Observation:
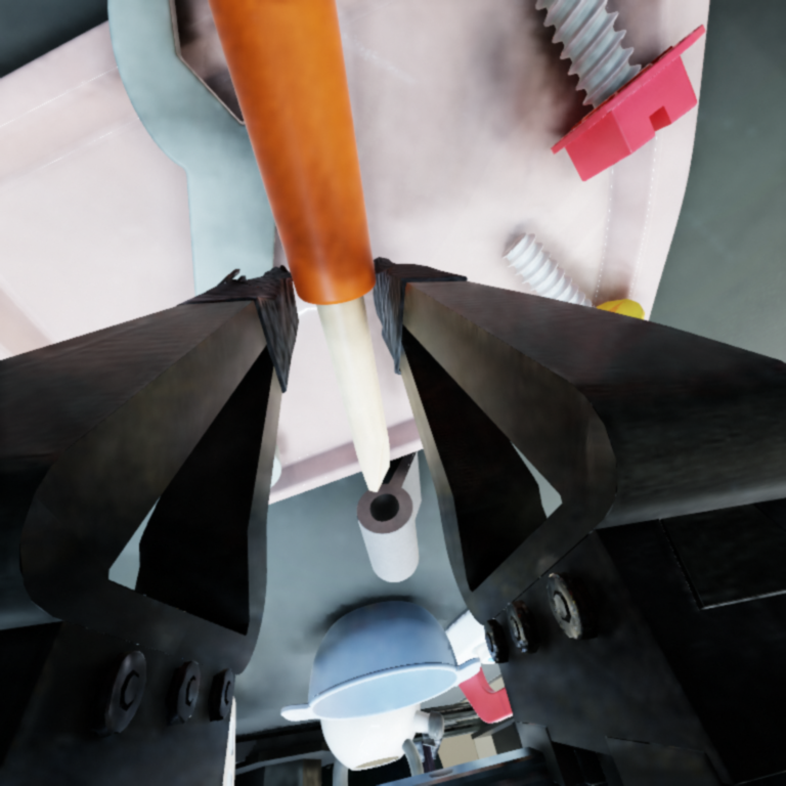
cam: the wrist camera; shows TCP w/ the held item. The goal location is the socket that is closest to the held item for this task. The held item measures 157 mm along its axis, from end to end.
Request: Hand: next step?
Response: Move the held item 2.7 mm farther from the camera. Then slide it straight in.
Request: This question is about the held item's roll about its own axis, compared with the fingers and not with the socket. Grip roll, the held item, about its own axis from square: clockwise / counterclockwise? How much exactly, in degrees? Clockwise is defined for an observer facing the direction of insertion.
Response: Clockwise, 30°
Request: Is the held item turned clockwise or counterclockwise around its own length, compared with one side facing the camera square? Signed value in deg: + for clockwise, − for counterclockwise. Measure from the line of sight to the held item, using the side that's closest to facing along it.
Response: +33
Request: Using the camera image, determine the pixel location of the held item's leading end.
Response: [379, 478]
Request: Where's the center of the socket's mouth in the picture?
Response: [384, 507]
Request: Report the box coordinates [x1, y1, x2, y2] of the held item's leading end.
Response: [368, 464, 390, 493]
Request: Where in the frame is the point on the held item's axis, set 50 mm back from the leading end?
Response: [357, 377]
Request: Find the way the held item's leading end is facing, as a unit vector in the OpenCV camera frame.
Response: [0.11, 0.77, 0.63]
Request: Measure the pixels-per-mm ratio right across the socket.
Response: 2.3
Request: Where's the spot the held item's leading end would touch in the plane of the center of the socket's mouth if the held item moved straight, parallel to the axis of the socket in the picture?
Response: [386, 512]
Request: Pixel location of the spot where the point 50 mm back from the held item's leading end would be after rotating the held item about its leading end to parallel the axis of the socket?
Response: [358, 375]
